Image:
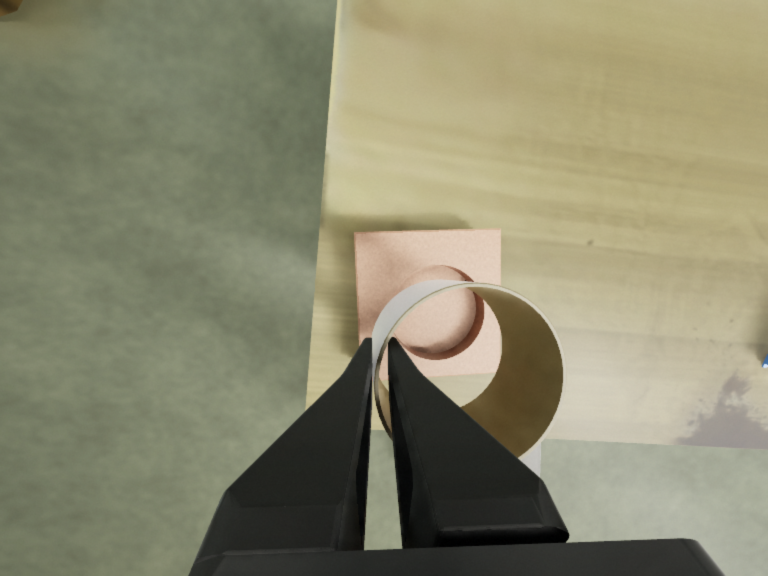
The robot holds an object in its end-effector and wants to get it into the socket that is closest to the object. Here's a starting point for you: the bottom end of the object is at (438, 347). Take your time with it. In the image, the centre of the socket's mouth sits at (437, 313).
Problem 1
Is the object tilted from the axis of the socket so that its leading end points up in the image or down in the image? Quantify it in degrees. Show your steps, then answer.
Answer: Leading end at (438, 347)
30 mm back along its center line: (457, 366)
If it were straight, that would be at (456, 368)
The difference has a component of 1.9 px up in the image
At about 2.07 px/mm, that's 1.9 / 2.07 = 0.9 mm
Its back end leans asin(0.9 / 30) = 2° that way, so its leading end points down in the image
So: down, 2°
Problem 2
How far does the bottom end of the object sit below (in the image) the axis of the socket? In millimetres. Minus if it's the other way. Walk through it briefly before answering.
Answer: Leading end at (438, 347), socket at (437, 313)
Gap along the axis ≈ 67.7 mm
Pushed straight in, it lands at (416, 322)
Its miss has a component of 9.0 px down in the image
Scale that way ≈ 1.17 px/mm
Offset = 9.0 / 1.17 = 7.7 mm
So: +7.7
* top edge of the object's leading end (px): (439, 279)
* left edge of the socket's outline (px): (389, 313)
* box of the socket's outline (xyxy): [389, 264, 484, 360]
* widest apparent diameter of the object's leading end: 137 px
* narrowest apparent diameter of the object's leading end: 131 px
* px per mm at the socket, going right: 1.2
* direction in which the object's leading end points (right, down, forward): [-0.08, -0.06, 1.00]
